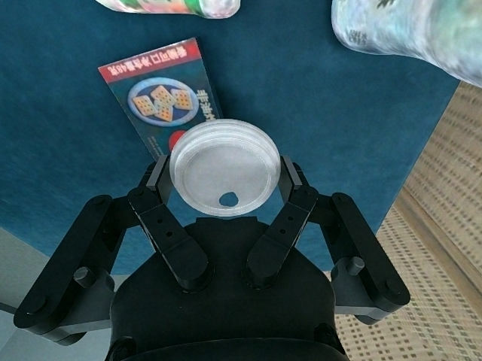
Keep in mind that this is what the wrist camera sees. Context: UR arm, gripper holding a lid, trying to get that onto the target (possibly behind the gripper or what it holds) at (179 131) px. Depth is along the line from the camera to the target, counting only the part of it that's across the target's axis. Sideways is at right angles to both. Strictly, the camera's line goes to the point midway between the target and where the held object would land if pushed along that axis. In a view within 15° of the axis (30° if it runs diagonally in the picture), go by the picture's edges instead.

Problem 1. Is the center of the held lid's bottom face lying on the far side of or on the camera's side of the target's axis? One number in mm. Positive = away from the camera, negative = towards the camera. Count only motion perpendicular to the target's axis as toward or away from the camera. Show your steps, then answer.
Leading end at (226, 171), target at (179, 131)
Gap along the axis ≈ 76.4 mm
Pushed straight on, it lands at (233, 127)
Its miss has a component of 24.4 px towards the camera
Scale that way ≈ 0.83 px/mm
Offset = 24.4 / 0.83 = 29.4 mm
Answer: -29.4
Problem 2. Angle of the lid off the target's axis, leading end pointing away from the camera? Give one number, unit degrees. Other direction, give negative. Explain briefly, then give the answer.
Leading end at (226, 171)
10 mm back along its center line: (226, 179)
If it were straight, that would be at (225, 180)
The difference has a component of 0.7 px towards the camera
At about 1.08 px/mm, that's 0.7 / 1.08 = 0.6 mm
Its back end leans asin(0.6 / 10) = 3° that way, so its leading end points away from the camera
Answer: +3
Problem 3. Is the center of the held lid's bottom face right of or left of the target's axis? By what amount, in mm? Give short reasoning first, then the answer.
Leading end at (226, 171), target at (179, 131)
Gap along the axis ≈ 76.4 mm
Pushed straight on, it lands at (233, 127)
Its miss has a component of 48.3 px right
Scale that way ≈ 0.96 px/mm
Offset = 48.3 / 0.96 = 50.3 mm
Answer: Right, 50.3 mm
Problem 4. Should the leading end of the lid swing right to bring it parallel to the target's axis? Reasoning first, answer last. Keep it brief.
Leading end at (226, 171)
10 mm back along its center line: (226, 179)
If it were straight, that would be at (225, 180)
The difference has a component of 1.1 px right
At about 1.36 px/mm, that's 1.1 / 1.36 = 0.8 mm
Its back end leans asin(0.8 / 10) = 5° that way, so its leading end points left
Answer: Yes
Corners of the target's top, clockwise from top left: (95, 66), (195, 36), (238, 175), (170, 186)
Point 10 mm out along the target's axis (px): (177, 135)
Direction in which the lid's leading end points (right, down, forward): [-0.07, -0.63, 0.77]
